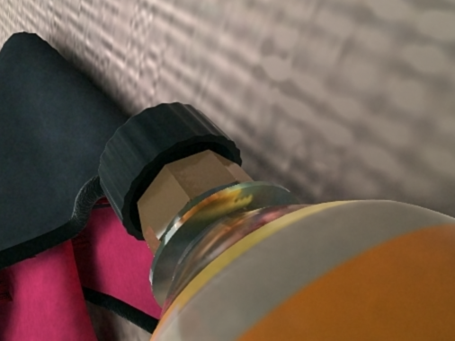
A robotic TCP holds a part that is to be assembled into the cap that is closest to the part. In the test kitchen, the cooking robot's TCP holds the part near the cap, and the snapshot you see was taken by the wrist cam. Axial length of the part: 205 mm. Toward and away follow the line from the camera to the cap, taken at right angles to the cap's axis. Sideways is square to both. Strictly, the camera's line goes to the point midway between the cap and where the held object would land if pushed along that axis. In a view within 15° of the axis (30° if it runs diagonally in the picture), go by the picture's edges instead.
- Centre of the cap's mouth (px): (185, 191)
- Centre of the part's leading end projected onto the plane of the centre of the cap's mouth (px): (184, 192)
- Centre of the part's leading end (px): (191, 200)
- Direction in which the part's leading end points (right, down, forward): [-0.41, -0.48, 0.78]
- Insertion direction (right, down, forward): [-0.49, -0.54, 0.68]
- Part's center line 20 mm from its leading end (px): (238, 265)
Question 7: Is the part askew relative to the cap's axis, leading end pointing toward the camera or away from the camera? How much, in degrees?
8° away
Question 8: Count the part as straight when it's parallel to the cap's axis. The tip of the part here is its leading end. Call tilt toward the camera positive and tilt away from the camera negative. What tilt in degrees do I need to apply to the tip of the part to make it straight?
+8°
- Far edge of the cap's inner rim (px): (205, 216)
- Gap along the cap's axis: 3 mm
